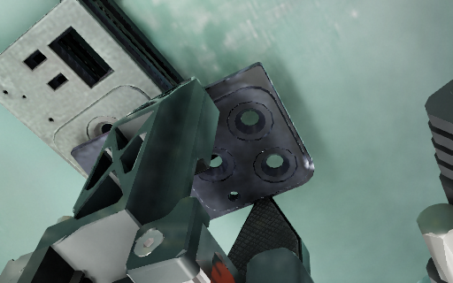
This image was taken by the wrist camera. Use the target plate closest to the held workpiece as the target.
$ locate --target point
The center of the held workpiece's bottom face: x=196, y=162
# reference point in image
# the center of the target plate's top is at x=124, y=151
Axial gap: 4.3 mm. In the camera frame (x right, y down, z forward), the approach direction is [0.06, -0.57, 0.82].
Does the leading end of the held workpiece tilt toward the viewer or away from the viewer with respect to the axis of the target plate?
away
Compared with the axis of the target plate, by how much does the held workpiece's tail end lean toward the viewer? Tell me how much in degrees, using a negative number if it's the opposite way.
2.3
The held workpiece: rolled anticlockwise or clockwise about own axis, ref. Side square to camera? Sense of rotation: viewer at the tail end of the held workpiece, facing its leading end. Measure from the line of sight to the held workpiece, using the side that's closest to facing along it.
anticlockwise
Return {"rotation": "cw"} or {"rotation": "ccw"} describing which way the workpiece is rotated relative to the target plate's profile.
{"rotation": "cw"}
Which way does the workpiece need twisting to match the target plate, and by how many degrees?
Counterclockwise, 9.4°
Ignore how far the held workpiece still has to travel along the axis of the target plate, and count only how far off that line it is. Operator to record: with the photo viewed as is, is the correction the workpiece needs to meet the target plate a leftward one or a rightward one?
Leftward
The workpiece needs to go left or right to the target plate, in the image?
Left
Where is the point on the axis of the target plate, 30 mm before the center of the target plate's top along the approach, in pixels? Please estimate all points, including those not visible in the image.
x=103, y=206
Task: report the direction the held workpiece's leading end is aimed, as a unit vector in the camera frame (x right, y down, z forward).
[0.02, -0.55, 0.84]
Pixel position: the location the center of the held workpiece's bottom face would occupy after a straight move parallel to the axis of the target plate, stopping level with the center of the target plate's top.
x=198, y=154
